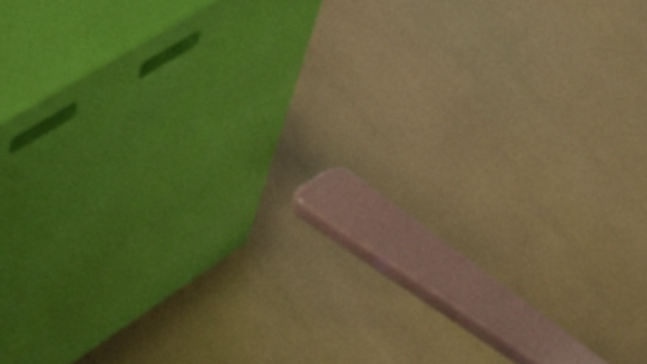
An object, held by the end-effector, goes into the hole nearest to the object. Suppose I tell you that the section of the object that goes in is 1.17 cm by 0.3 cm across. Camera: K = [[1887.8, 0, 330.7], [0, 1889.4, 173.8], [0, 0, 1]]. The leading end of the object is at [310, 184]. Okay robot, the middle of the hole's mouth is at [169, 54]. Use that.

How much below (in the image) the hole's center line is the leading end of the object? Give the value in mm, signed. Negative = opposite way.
0.5
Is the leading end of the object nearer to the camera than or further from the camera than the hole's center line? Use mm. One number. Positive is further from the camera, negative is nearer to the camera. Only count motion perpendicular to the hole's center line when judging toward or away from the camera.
3.3
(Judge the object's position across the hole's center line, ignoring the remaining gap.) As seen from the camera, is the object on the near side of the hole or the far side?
far
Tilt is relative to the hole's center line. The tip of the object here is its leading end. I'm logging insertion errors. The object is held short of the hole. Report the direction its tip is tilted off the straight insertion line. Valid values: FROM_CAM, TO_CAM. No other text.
FROM_CAM
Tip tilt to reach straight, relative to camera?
5° toward the camera.
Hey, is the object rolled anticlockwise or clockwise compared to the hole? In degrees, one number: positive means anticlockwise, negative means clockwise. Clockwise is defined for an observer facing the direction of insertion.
-5
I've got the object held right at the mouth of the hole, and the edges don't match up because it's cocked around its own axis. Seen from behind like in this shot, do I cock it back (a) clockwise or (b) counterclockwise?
b
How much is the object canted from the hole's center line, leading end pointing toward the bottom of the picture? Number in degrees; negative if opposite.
6
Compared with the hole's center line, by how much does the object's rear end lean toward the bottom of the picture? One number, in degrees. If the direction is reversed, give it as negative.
-6
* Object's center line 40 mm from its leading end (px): [531, 340]
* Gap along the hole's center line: 28.7 mm
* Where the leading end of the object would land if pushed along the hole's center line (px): [174, 62]
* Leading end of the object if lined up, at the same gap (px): [307, 176]
